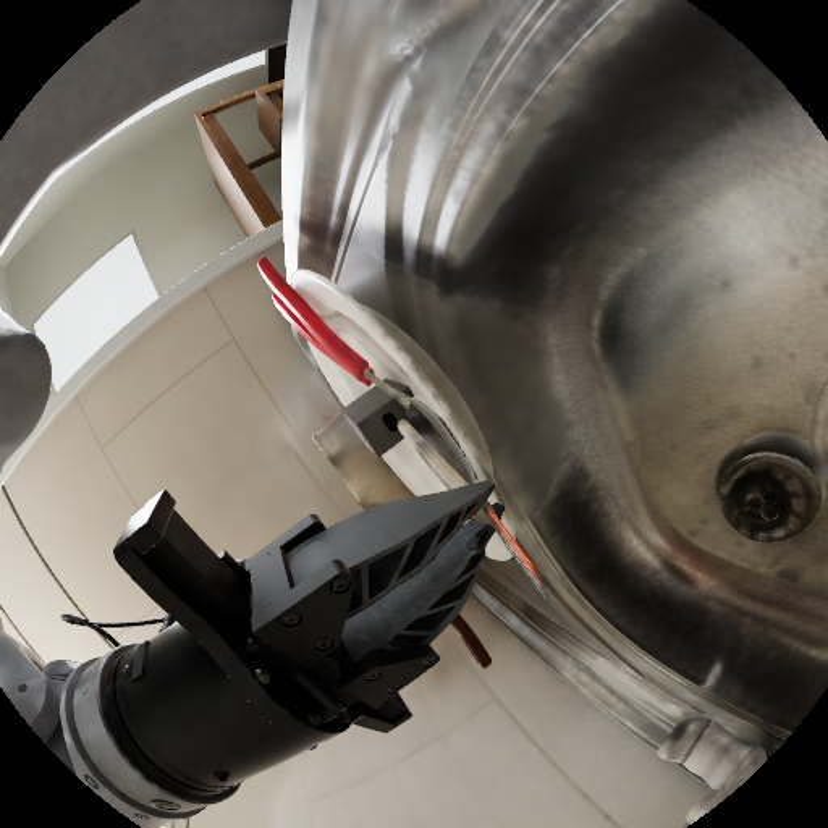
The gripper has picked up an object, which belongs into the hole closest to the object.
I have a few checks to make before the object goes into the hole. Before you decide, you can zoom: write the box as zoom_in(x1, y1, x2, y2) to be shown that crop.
zoom_in(340, 350, 510, 520)
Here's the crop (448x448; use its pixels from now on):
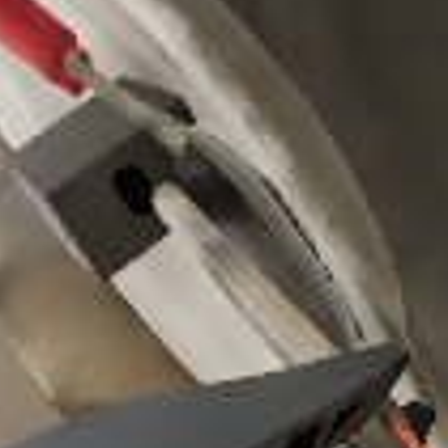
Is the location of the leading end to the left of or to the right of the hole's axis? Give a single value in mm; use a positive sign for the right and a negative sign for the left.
1.1
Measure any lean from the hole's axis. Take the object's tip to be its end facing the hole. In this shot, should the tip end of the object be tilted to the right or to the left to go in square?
It should be tilted to the left.
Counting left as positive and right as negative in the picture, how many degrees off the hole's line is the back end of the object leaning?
10°
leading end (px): (172, 205)
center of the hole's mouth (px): (136, 191)
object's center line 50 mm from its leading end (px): (246, 291)
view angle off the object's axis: 25 degrees
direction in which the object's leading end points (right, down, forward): [-0.29, -0.28, 0.91]
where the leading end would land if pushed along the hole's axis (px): (140, 184)
